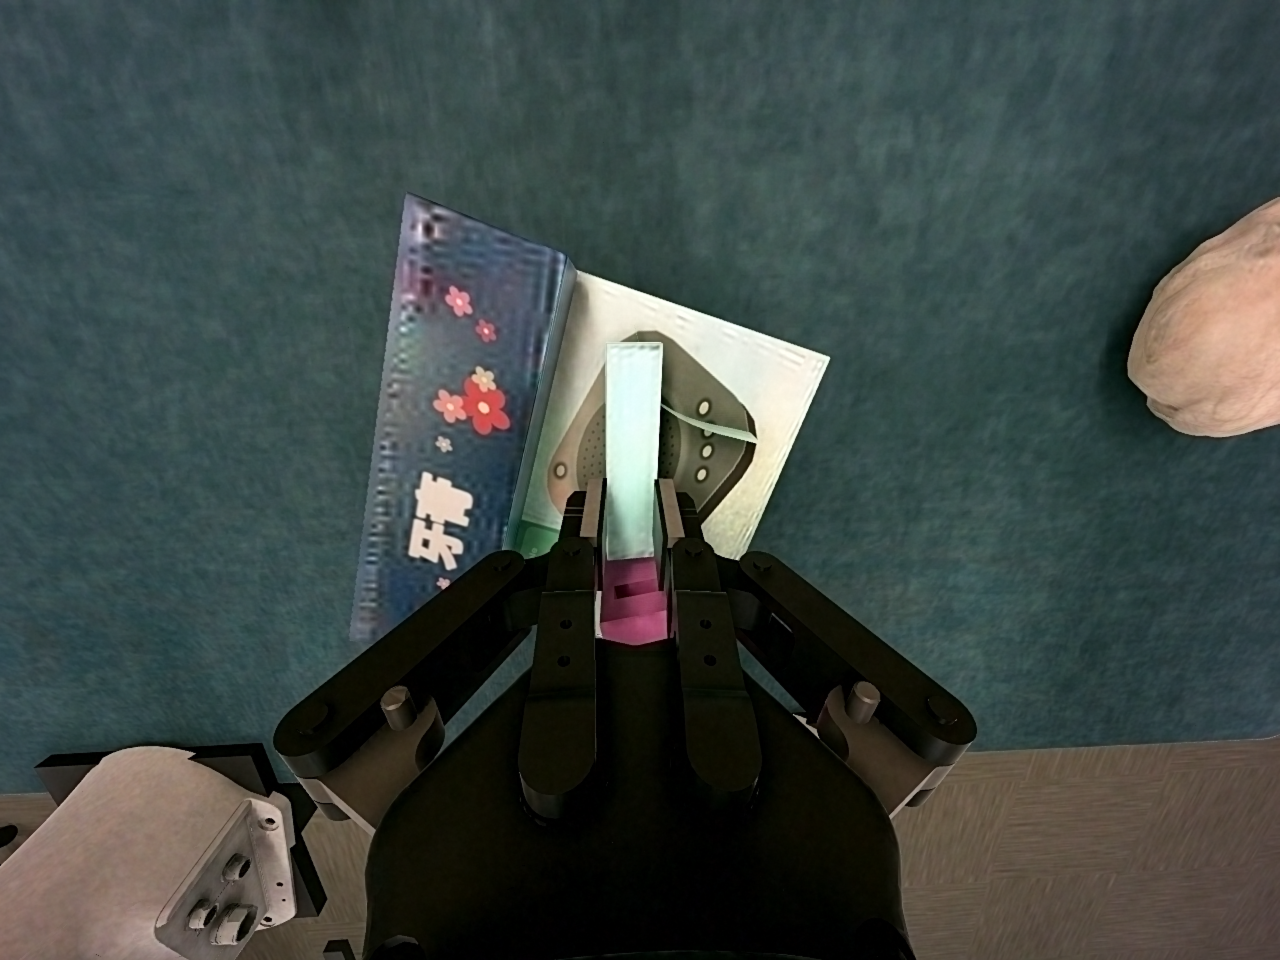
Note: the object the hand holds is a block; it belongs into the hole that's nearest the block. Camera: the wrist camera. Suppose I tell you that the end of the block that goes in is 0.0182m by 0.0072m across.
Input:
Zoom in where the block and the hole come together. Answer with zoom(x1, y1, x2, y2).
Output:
zoom(510, 370, 780, 640)
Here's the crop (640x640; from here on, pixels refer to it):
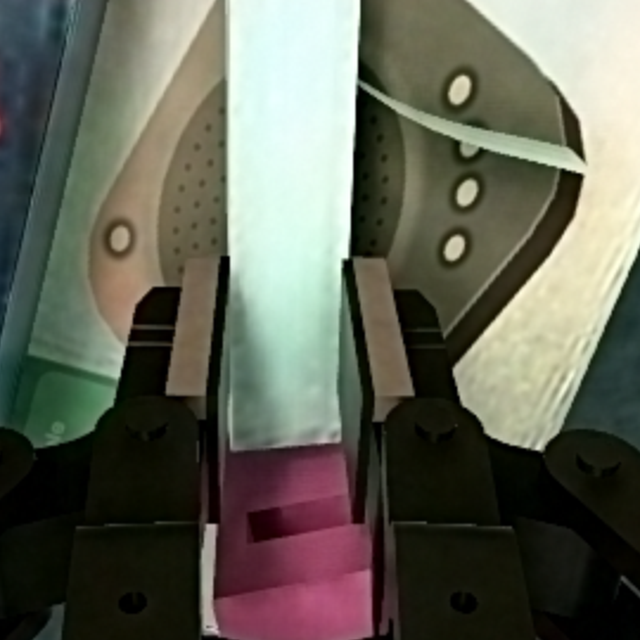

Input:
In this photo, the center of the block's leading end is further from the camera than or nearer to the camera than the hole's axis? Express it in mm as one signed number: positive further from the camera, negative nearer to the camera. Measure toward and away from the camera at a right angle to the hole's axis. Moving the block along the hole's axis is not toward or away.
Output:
15.2

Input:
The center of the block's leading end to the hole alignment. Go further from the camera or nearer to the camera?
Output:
Nearer

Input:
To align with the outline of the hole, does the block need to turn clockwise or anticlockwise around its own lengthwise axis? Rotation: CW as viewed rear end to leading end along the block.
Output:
Clockwise

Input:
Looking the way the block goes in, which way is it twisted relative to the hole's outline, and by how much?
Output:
Counterclockwise, 5°

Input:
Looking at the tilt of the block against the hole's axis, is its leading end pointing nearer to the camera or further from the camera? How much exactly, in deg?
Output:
2° further

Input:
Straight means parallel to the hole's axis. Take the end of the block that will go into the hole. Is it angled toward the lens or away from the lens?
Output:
Away from the lens

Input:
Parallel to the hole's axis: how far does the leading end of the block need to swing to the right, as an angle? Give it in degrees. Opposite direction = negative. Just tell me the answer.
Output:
11
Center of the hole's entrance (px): [310, 515]
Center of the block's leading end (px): [283, 439]
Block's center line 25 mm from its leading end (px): [285, 298]
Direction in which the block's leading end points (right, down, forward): [-0.02, 0.94, 0.33]
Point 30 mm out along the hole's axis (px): [271, 337]
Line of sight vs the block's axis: 61°
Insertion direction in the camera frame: [0.18, 0.93, 0.31]
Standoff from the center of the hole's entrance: 5.9 mm
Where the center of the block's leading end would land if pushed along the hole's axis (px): [290, 469]
